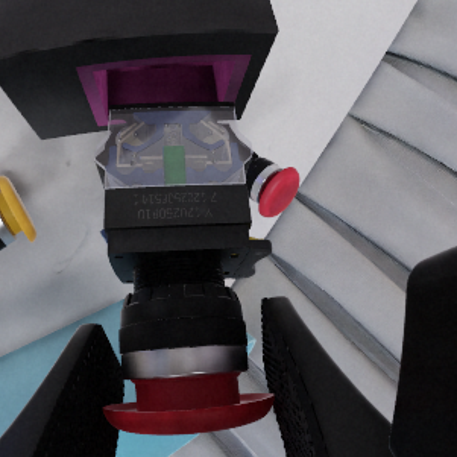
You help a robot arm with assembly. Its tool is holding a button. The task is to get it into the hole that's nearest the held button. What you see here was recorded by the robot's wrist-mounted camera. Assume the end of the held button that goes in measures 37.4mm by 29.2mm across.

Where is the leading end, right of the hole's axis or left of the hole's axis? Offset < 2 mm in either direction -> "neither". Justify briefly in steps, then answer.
Leading end at [171, 135], hole at [164, 92]
Gap along the axis ≈ 15.2 mm
Pushed straight in, it lands at [167, 91]
Its miss has a component of 2.9 px right
Scale that way ≈ 3.32 px/mm
Offset = 2.9 / 3.32 = 0.9 mm
=> neither
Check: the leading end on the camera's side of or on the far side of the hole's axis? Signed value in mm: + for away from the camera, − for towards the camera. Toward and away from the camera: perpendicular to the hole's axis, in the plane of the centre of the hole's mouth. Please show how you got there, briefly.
Leading end at [171, 135], hole at [164, 92]
Gap along the axis ≈ 15.2 mm
Pushed straight in, it lands at [167, 91]
Its miss has a component of 1.1 px towards the camera
Scale that way ≈ 1.67 px/mm
Offset = 1.1 / 1.67 = 0.7 mm
=> -0.7
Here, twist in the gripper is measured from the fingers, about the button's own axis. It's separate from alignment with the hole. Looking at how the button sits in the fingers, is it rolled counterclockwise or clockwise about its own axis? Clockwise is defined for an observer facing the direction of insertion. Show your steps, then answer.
Across its leading end, its midline runs from [114, 138] to [228, 134]
Square in the fingers, that would run from [116, 144] to [228, 128]
So it's rolled about 11° clockwise
=> Clockwise
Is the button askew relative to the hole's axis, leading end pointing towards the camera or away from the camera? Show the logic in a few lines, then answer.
If it were straight, the button would be seen about 66° from end-on
It's seen about 53° from end-on
Its rear end leans 66 - 53 = 13° towards the camera, so its leading end points away from the camera
=> Away
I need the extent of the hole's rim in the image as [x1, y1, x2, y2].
[92, 61, 235, 121]
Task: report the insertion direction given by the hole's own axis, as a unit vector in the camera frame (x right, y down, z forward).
[-0.12, -0.99, 0.10]
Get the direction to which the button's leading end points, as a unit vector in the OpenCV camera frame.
[-0.07, -0.94, 0.32]
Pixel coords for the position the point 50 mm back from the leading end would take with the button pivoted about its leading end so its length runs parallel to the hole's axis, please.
[191, 313]
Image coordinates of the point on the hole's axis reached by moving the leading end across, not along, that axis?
[168, 137]
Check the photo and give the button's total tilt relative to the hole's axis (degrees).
13°
